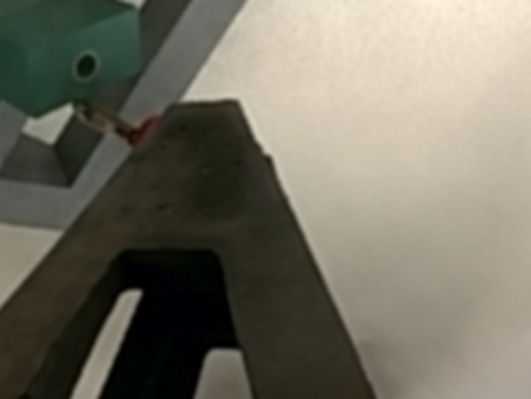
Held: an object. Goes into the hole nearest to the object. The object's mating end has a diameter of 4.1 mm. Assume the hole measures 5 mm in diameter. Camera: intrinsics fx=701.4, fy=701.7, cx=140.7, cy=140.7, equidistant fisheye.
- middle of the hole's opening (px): (85, 66)
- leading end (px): (76, 104)
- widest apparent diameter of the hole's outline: 28 px
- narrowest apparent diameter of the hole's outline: 20 px
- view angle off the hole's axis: 44°
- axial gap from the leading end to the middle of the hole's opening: 2.2 mm
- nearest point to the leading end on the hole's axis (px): (93, 70)
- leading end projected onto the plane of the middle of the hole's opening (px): (68, 100)
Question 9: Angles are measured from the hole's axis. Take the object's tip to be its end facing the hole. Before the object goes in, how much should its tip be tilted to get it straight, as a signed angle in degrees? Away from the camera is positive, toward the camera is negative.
+3°
